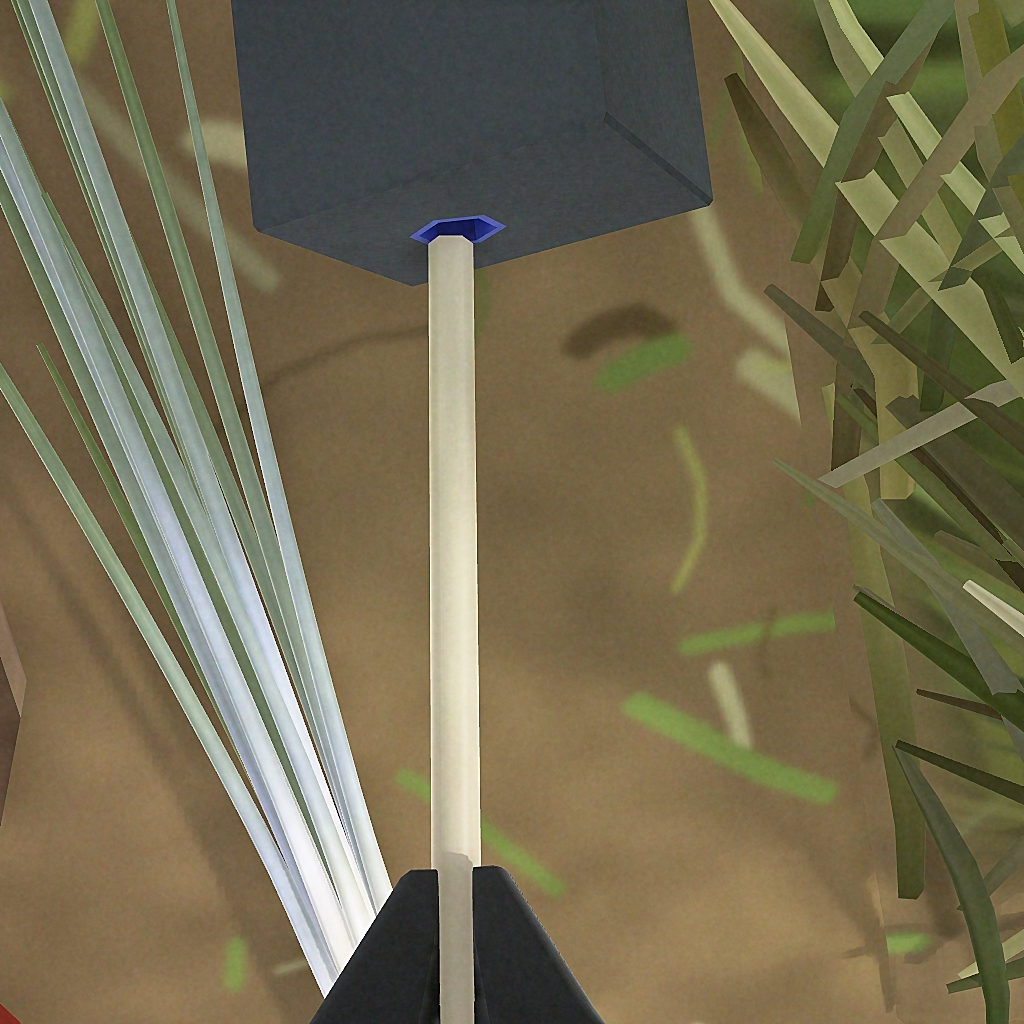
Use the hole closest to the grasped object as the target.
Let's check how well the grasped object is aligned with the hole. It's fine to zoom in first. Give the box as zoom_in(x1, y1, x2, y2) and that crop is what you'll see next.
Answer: zoom_in(270, 190, 610, 530)
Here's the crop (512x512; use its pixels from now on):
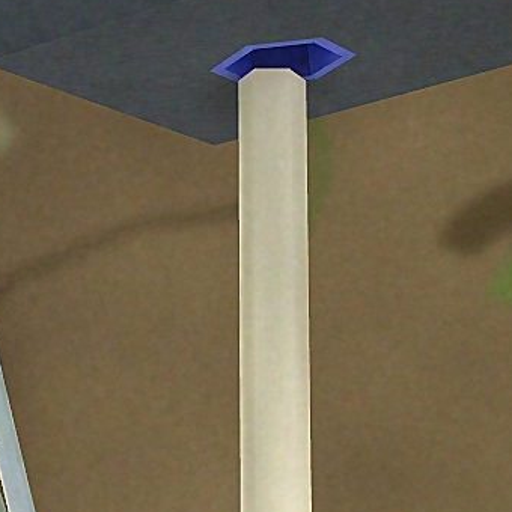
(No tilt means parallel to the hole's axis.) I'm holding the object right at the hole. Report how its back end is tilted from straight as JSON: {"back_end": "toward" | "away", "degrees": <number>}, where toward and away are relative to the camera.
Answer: {"back_end": "toward", "degrees": 6}
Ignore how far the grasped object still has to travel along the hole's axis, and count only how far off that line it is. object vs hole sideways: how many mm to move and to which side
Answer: 0.9 mm, right
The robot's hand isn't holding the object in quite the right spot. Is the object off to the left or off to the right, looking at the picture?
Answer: It's off to the left.
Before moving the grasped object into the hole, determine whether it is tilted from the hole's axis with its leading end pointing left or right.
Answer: Right
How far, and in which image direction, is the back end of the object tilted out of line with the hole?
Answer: 6° to the left
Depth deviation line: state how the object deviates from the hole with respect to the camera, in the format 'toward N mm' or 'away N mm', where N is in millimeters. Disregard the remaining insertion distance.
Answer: away 1.9 mm
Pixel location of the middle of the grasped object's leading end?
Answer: (272, 80)
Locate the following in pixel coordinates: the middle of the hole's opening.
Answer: (283, 62)
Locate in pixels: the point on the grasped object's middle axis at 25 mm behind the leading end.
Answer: (275, 422)
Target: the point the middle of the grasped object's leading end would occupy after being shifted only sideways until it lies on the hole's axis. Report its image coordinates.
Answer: (283, 70)
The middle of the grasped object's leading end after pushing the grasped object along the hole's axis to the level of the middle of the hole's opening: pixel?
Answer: (271, 72)
